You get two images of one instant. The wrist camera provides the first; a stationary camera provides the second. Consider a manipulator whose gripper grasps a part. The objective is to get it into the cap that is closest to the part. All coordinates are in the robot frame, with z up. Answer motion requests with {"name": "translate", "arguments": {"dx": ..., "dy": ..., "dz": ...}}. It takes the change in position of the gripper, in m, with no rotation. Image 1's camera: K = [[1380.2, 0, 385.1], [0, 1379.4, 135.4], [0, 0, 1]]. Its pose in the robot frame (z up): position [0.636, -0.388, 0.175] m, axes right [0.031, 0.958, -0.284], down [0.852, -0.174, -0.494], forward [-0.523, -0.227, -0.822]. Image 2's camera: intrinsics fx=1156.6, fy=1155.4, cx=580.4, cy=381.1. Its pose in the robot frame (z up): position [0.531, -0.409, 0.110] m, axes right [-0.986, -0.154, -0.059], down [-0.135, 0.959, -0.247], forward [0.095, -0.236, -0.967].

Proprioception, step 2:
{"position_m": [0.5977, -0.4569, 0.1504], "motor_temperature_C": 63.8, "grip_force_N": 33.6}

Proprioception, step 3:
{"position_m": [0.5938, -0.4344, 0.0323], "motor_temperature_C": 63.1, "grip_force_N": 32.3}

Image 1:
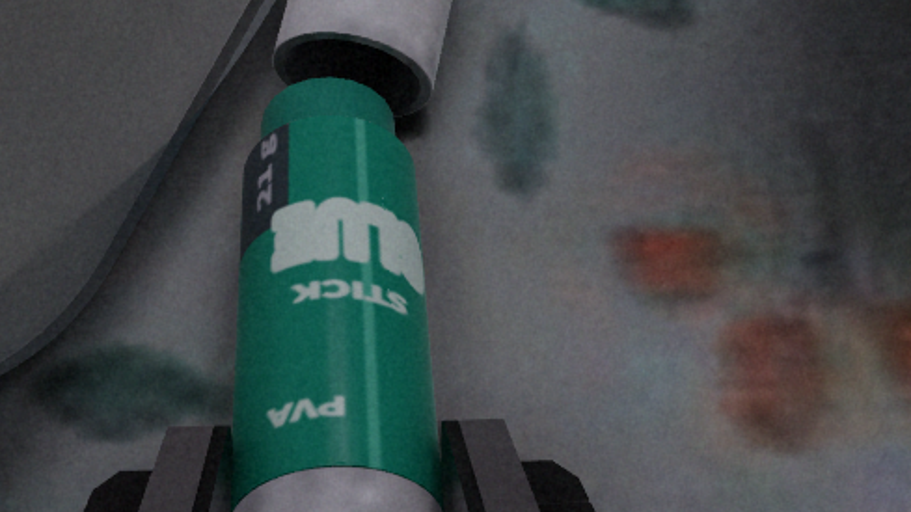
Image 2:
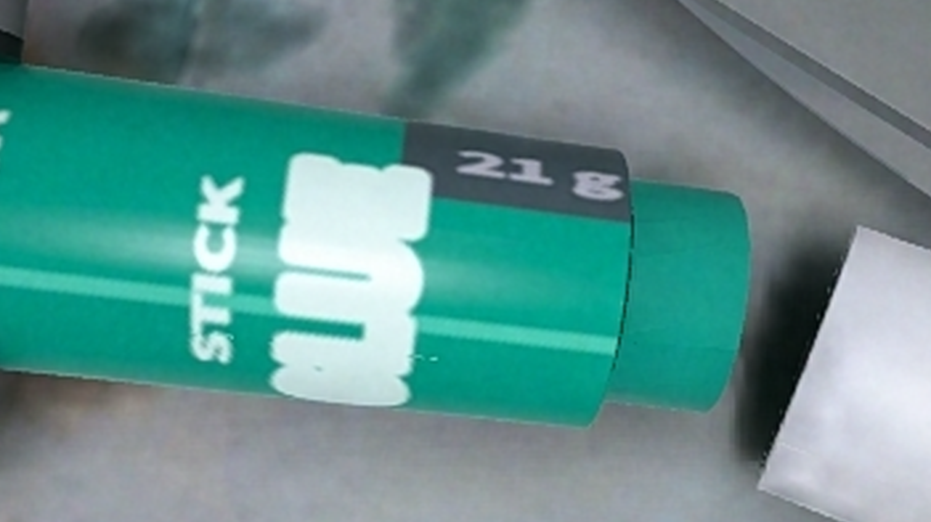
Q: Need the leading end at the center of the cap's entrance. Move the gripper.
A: {"name": "translate", "arguments": {"dx": -0.0083, "dy": 0.0035, "dz": -0.0007}}
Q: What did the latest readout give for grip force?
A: 32.3 N
